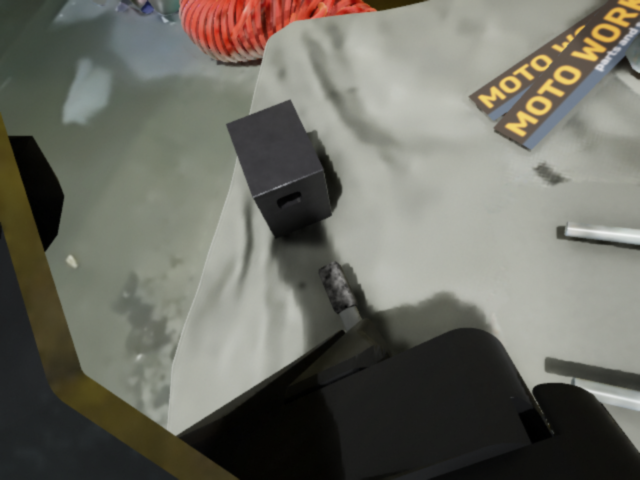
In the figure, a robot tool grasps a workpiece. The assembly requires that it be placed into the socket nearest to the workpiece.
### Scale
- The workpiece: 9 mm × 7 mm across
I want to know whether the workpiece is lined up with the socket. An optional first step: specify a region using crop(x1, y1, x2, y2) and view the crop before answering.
crop(230, 140, 440, 350)
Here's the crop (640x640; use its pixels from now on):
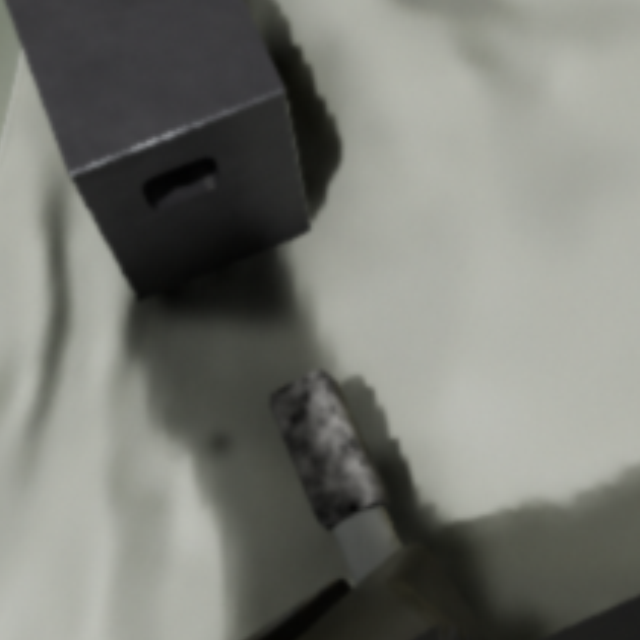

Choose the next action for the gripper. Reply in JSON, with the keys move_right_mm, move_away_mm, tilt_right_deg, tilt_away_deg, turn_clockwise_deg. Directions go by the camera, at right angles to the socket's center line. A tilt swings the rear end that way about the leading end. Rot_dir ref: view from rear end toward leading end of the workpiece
{"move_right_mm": -4.2, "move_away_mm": -6.7, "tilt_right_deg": 0, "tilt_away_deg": 0, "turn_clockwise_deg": 14}

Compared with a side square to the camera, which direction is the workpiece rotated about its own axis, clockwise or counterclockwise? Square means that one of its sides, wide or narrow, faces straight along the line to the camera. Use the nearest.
Counterclockwise
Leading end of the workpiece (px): (299, 383)
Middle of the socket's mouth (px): (181, 183)
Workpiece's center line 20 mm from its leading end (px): (359, 521)
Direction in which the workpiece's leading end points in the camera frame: [-0.36, -0.83, 0.41]

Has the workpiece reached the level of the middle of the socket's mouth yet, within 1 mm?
No
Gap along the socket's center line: 31 mm
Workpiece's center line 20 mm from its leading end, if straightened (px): (358, 522)
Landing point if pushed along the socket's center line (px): (219, 194)
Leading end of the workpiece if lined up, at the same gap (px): (262, 378)
